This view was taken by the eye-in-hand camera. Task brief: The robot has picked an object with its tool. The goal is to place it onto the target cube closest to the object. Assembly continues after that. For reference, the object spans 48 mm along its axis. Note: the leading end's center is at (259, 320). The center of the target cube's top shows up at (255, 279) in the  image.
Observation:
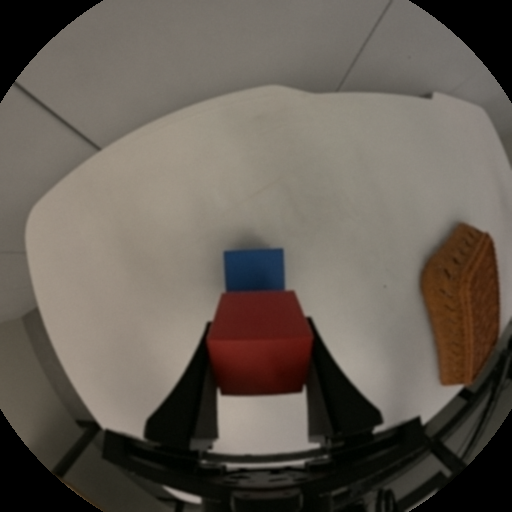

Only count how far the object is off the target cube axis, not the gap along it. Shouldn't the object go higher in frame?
Yes
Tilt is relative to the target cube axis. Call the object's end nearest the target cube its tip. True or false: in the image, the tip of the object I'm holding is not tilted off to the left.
True
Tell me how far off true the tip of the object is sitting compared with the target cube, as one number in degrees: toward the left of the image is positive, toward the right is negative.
-3°
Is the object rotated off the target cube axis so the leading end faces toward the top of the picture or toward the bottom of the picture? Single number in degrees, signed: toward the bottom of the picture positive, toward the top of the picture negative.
-17
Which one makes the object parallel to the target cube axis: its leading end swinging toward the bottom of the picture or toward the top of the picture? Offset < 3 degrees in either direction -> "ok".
down
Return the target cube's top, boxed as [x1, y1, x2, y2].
[222, 247, 286, 310]
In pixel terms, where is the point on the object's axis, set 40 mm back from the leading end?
(260, 361)
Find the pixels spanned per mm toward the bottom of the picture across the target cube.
1.2
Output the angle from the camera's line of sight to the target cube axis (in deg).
7 degrees
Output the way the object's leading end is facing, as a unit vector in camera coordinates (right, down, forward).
[-0.01, -0.29, 0.96]
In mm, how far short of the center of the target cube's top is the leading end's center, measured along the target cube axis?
Hard to tell from nearly end-on: about 17 to 34 mm. A side view would settle it.
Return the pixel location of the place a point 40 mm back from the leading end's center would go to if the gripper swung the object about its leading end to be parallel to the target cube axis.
(264, 343)
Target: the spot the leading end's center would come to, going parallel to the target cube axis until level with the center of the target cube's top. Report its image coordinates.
(256, 310)
